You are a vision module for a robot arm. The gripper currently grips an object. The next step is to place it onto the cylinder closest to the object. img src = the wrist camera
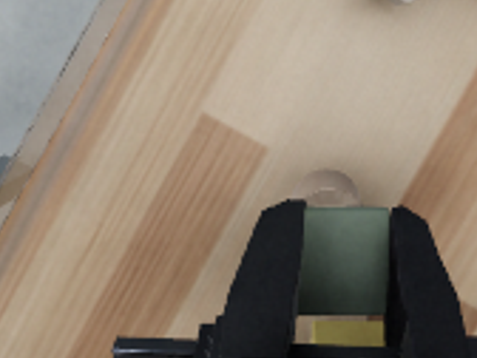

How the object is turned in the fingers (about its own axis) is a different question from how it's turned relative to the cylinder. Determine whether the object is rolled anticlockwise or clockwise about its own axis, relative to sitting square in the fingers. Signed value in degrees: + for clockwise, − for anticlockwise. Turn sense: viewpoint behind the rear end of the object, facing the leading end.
-2.1

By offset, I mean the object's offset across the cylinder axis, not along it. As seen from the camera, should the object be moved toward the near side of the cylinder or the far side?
far

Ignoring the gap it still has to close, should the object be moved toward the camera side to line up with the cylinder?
No

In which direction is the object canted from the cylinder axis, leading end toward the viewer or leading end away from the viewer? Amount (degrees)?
away, 16.5°

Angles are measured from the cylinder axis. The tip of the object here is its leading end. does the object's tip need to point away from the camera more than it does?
no

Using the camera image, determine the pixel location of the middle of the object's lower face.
[335, 251]

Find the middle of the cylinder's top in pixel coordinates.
[328, 226]

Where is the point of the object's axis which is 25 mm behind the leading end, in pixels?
[340, 261]

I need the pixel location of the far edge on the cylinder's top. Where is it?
[334, 263]

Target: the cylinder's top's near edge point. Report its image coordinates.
[322, 188]

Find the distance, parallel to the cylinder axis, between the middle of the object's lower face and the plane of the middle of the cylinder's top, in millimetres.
Hard to tell at this size: roughly 15 to 38 mm. A closer look would help.

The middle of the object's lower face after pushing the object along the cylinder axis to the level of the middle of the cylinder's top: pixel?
[329, 218]

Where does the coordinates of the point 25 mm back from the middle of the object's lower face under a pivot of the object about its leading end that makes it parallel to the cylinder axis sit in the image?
[341, 288]
